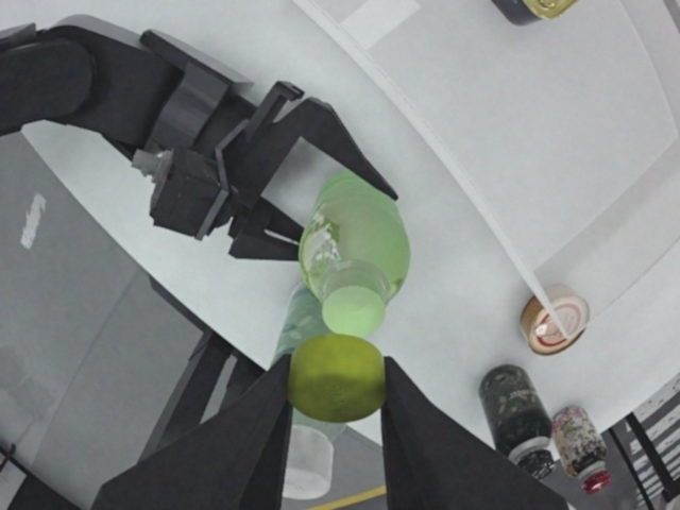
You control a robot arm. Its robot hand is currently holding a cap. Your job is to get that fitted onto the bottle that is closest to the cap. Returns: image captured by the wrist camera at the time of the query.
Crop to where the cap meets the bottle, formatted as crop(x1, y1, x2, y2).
crop(250, 240, 430, 420)
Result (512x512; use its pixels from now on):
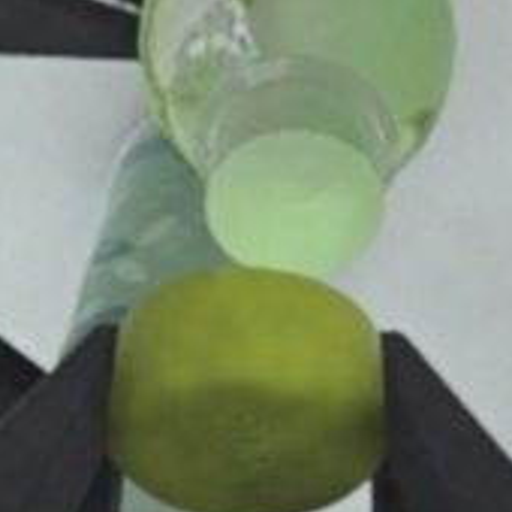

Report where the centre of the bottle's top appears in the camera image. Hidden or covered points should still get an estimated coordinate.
(295, 208)

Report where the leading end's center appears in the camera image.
(249, 359)

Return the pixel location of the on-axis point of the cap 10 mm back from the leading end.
(246, 430)

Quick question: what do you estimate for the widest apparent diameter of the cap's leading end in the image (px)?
265 px

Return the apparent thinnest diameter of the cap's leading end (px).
166 px

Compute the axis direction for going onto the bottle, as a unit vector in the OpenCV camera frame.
[0.04, -0.43, 0.90]

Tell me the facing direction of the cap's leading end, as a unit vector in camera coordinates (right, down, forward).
[0.03, -0.53, 0.85]

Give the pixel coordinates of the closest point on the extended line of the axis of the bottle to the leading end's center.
(294, 370)

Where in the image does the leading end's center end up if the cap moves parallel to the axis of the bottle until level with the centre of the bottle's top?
(259, 198)

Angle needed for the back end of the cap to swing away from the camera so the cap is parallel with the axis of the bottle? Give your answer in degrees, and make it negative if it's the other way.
-6.9

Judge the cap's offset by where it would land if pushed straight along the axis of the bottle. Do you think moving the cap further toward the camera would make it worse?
Yes

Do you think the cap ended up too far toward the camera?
Yes

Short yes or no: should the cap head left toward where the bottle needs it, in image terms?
No
